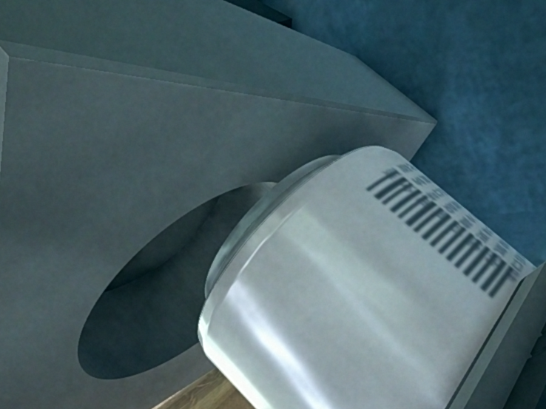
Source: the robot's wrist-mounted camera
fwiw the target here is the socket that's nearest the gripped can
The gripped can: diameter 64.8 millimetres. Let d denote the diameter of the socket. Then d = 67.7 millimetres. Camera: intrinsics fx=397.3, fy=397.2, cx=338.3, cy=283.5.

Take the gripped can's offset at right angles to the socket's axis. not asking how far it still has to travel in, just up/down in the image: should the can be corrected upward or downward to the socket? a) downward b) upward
a

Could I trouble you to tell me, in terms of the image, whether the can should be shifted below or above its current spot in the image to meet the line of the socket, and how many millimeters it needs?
Below, 22.6 mm

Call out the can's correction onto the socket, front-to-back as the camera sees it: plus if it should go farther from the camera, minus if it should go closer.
+8.5 mm
